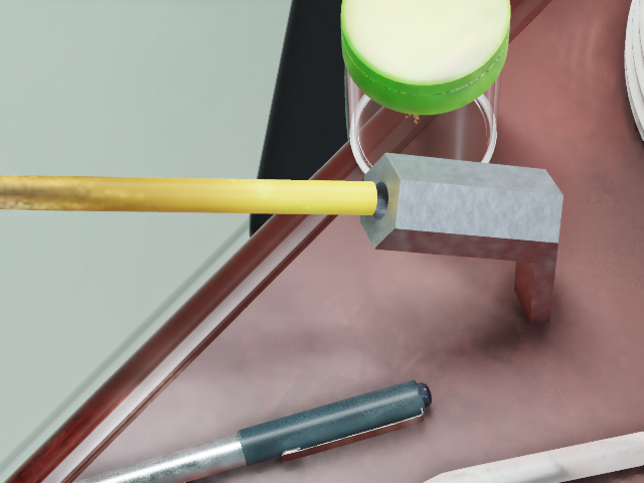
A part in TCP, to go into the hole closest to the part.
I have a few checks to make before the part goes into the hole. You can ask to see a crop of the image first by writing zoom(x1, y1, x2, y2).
zoom(270, 90, 460, 280)
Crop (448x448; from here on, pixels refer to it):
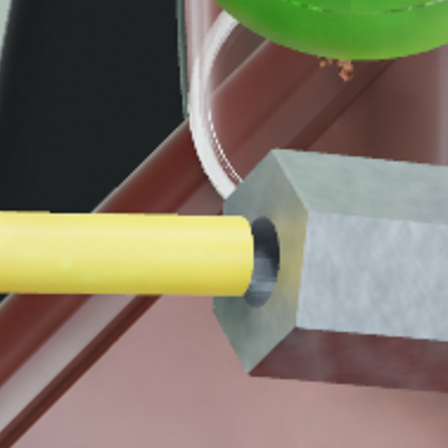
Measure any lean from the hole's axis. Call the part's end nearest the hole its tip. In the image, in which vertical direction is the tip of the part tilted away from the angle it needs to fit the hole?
Up
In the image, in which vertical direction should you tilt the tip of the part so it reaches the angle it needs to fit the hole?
Down
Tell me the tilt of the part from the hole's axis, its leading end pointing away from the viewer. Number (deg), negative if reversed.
-6.4
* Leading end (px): (240, 256)
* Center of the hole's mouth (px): (259, 262)
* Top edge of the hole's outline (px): (263, 216)
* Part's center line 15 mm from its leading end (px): (120, 254)
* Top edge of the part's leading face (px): (241, 216)
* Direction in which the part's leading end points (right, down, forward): [0.95, 0.01, 0.31]
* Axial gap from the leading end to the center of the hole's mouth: 0.27 cm
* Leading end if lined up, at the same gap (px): (239, 260)
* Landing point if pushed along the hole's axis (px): (260, 258)
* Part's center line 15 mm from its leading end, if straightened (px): (125, 245)
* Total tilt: 7.7°
